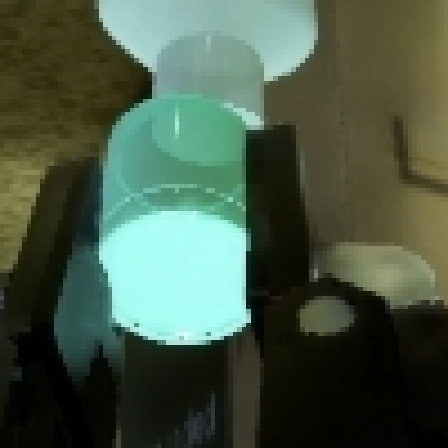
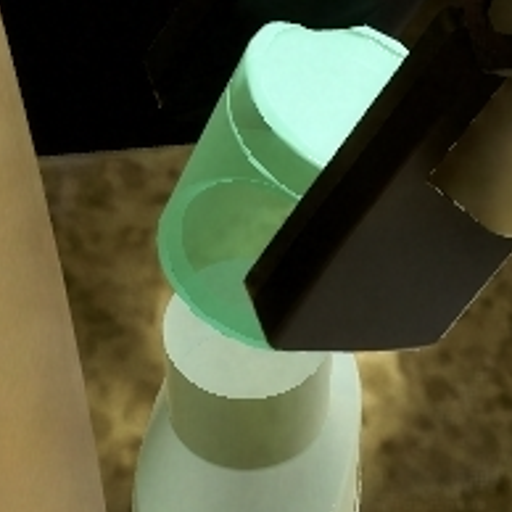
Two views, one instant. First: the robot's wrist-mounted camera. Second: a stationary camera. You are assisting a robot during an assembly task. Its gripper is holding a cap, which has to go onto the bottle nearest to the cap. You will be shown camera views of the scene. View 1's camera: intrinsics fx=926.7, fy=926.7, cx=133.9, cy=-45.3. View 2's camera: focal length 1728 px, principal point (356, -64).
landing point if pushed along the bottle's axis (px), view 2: (258, 291)
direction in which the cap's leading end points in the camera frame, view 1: [0.05, -0.43, 0.90]
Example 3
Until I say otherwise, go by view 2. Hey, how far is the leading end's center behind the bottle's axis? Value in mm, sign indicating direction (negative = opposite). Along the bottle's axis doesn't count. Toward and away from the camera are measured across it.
4.3
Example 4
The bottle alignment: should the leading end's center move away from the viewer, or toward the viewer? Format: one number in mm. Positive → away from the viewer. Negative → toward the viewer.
-4.3
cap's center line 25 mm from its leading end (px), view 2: (354, 98)
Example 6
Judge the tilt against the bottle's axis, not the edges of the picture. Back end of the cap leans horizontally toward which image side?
Right
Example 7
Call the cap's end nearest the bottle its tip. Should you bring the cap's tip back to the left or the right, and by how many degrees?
The right, 20.8°
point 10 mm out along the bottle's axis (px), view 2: (248, 265)
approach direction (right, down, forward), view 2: [-0.04, 0.75, 0.66]
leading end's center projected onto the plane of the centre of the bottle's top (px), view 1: (182, 127)
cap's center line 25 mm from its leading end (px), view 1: (180, 278)
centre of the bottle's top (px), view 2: (248, 325)
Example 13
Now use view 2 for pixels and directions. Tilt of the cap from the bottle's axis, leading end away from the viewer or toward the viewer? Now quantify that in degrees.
toward, 2.8 degrees
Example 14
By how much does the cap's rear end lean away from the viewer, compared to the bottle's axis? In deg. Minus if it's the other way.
2.8
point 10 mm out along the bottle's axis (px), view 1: (208, 192)
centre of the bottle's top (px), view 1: (208, 134)
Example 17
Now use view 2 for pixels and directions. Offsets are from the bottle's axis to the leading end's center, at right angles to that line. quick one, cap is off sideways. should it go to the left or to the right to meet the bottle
to the left
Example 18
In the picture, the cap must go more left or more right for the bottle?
More left
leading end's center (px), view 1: (181, 155)
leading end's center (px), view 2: (258, 262)
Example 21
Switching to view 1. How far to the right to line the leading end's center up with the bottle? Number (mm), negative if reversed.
4.1
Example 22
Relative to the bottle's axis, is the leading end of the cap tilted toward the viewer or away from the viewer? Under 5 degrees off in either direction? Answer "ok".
away
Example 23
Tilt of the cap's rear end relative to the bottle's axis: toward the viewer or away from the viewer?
toward
